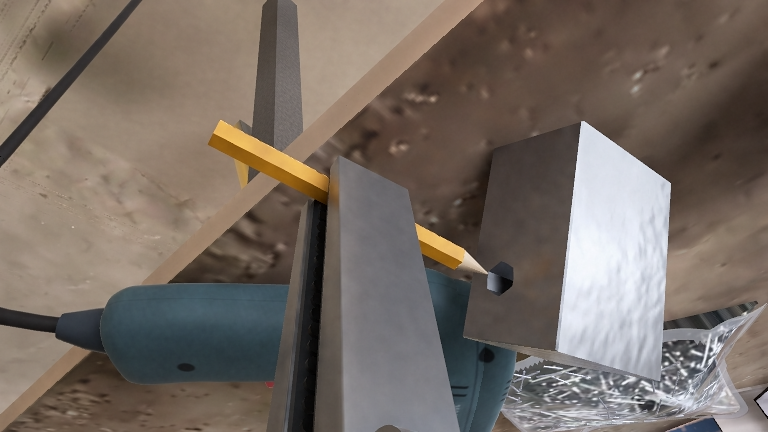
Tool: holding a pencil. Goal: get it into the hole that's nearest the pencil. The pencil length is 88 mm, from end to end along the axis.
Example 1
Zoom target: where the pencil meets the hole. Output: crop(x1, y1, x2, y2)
crop(370, 190, 520, 340)
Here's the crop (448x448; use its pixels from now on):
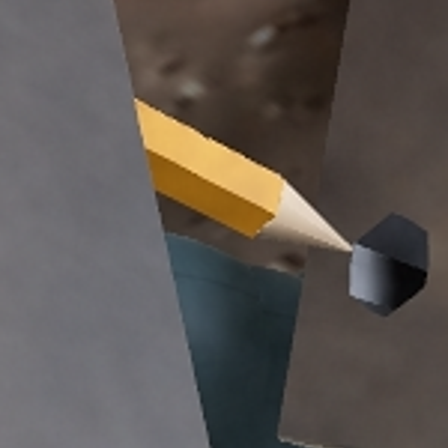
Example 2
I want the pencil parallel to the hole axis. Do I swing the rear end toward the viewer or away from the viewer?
toward
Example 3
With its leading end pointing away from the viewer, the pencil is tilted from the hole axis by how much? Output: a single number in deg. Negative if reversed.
-9
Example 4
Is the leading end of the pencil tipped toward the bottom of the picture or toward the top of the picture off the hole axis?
down
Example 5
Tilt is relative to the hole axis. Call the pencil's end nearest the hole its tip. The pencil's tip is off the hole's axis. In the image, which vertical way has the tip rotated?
Down
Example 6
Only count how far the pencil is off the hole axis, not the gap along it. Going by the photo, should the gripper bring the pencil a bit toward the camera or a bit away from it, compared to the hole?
A bit toward the camera, 1.6 mm.
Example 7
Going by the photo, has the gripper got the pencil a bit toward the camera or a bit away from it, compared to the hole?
A bit away from the camera, 1.6 mm.
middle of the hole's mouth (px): (388, 264)
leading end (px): (350, 250)
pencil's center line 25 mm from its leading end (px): (156, 149)
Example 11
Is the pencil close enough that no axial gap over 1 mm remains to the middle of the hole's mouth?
no
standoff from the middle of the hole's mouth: 4.2 mm
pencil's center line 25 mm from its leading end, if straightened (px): (165, 180)
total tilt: 10°
